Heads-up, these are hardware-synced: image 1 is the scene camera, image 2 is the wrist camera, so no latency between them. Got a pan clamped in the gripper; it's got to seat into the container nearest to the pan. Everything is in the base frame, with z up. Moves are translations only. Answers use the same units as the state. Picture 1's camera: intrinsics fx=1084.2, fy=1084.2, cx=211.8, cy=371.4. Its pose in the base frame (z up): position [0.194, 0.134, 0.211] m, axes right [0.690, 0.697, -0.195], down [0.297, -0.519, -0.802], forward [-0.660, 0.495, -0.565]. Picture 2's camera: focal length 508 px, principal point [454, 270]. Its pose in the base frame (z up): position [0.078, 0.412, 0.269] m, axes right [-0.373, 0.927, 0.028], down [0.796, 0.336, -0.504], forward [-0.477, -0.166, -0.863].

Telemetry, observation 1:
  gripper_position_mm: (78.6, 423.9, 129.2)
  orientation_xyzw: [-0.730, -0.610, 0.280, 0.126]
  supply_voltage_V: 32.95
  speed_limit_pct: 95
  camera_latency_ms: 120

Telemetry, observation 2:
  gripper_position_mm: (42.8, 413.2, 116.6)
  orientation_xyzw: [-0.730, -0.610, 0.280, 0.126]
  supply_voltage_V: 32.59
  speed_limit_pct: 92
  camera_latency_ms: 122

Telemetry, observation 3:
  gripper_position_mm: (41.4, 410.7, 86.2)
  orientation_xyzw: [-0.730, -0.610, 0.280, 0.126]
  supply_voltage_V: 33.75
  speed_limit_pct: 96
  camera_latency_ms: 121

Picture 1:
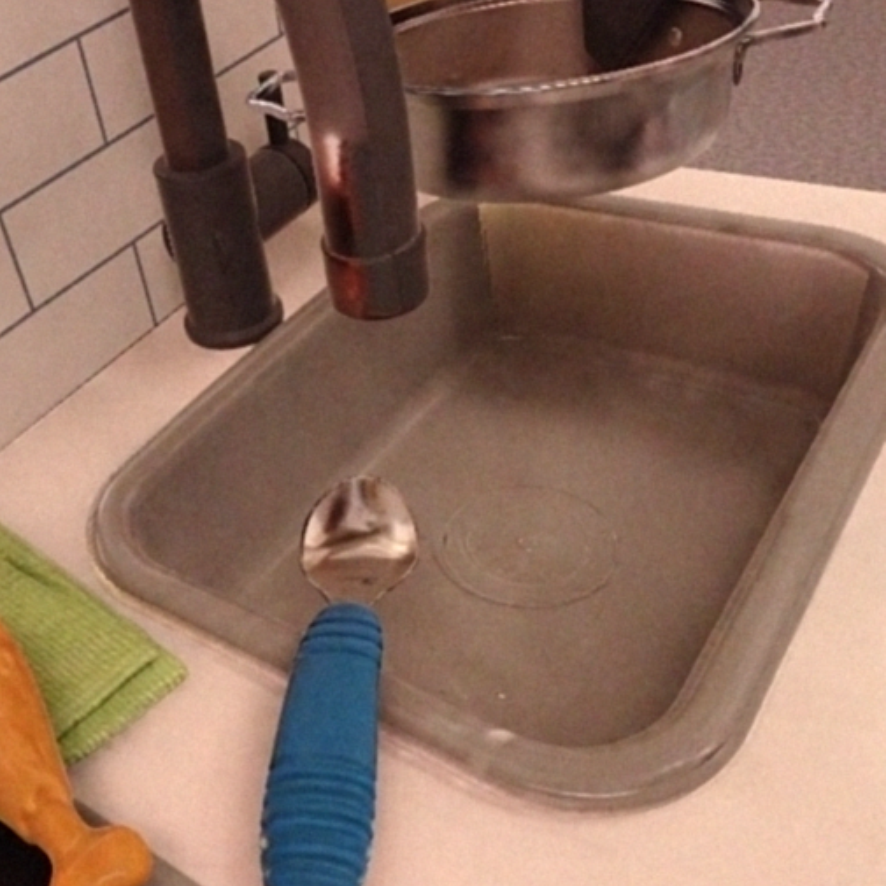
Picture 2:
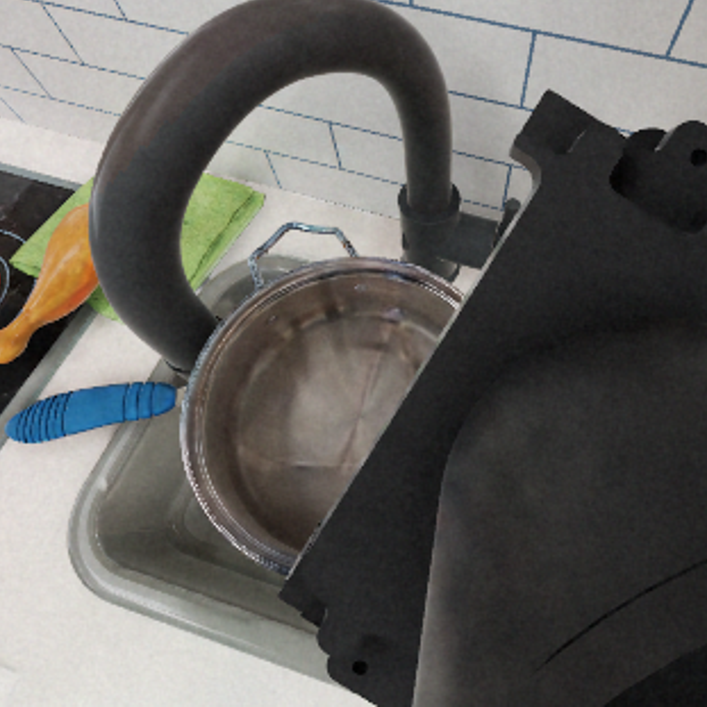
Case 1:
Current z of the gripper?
86.2 mm
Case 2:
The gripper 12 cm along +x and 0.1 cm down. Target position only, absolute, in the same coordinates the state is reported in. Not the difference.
(161.4, 410.7, 85.2)
